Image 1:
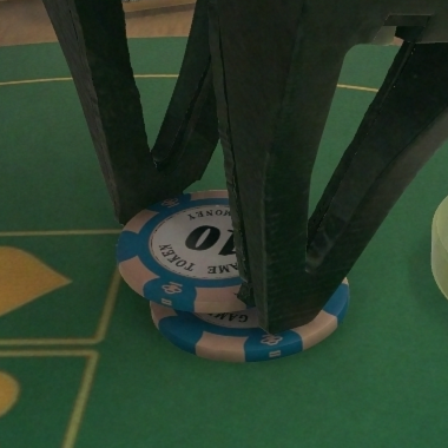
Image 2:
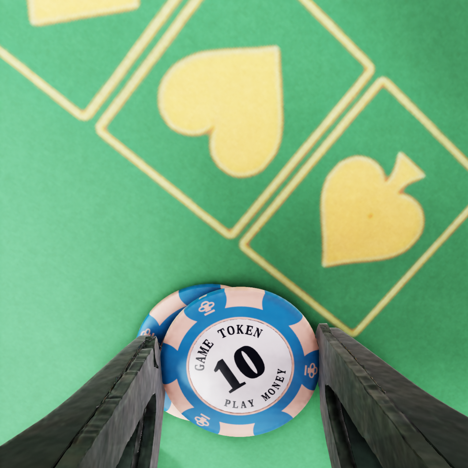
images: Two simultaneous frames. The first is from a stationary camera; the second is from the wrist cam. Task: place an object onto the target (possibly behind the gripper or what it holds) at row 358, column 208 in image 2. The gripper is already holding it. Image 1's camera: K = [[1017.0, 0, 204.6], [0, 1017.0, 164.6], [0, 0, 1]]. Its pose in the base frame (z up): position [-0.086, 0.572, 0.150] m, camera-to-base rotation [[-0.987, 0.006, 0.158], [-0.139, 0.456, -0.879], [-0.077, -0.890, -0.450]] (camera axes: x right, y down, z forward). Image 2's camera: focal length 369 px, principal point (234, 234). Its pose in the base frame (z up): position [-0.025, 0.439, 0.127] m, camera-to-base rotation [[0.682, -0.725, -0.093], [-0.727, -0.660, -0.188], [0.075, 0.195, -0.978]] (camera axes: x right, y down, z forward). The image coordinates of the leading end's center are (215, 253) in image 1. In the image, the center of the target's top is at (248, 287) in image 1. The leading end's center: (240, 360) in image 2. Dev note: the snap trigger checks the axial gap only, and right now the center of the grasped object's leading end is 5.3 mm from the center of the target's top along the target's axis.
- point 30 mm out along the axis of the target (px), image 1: (239, 153)
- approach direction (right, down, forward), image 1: [0.08, 0.89, 0.45]
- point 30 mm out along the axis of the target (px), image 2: (210, 442)
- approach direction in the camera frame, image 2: [-0.07, -0.20, 0.98]
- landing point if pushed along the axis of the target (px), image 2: (238, 350)
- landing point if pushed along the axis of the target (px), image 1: (217, 275)
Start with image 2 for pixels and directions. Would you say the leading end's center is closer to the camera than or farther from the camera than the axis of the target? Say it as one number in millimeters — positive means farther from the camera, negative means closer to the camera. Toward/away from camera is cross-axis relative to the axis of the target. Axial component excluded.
-1.5
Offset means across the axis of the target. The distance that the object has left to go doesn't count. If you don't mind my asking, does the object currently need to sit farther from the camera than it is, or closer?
farther
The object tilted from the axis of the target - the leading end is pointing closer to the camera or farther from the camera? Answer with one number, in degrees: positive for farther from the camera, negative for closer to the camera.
0
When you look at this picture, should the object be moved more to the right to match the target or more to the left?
left
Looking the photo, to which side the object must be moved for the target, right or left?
Left
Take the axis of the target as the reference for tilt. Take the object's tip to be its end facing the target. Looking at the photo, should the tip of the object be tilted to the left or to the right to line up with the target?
To the left.
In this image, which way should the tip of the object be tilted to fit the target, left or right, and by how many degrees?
Left, 4 degrees
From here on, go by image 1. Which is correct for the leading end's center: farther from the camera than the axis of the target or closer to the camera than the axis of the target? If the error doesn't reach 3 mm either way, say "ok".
farther
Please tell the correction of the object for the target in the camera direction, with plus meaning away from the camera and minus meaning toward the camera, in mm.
-5.3 mm
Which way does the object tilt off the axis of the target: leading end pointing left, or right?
left
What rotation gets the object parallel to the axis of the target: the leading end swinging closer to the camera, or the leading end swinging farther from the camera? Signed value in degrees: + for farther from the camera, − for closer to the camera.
-3
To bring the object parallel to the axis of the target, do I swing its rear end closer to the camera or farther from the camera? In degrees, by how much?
farther, 3 degrees
